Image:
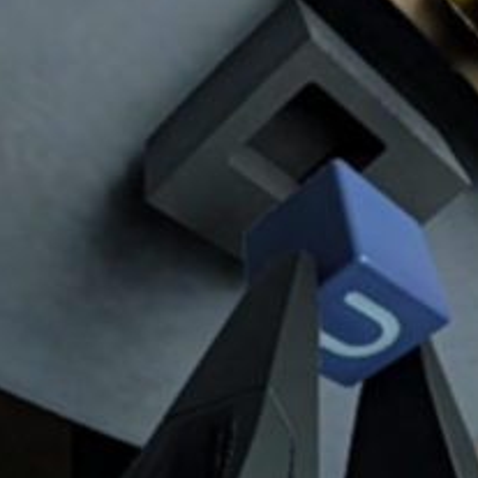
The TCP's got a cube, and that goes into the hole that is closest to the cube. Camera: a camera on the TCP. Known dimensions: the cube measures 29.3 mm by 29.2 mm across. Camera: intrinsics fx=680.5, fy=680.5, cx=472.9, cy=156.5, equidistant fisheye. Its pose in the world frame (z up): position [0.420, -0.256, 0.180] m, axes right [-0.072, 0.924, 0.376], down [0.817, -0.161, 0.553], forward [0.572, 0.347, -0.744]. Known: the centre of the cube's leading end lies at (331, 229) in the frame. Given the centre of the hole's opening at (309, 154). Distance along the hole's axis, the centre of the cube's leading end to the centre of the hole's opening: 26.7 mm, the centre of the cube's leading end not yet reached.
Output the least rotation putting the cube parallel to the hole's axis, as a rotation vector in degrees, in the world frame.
[-5, -2, 0]
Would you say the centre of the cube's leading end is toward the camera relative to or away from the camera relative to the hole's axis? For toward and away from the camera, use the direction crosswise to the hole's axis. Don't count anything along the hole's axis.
away
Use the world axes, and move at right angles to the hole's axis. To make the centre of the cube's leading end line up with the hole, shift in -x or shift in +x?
-x
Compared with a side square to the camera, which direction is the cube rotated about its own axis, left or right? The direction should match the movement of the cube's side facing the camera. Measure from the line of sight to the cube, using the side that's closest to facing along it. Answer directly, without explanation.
left
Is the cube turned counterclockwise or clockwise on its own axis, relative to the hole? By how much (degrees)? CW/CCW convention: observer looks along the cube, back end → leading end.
0 degrees
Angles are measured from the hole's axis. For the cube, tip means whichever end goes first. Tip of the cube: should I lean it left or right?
Left.
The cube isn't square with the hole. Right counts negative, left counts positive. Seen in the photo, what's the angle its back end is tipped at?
5°
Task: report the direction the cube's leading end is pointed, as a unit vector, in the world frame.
[-0.04, 0.08, -1.00]
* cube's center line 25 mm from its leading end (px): (350, 315)
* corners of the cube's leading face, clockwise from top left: (238, 234), (336, 153), (421, 223), (328, 291)
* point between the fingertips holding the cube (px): (340, 293)
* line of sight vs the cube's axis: 44 degrees
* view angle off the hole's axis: 36 degrees
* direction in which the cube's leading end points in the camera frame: [-0.30, -0.60, 0.74]
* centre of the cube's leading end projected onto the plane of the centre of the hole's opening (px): (308, 161)
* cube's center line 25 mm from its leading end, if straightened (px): (360, 309)
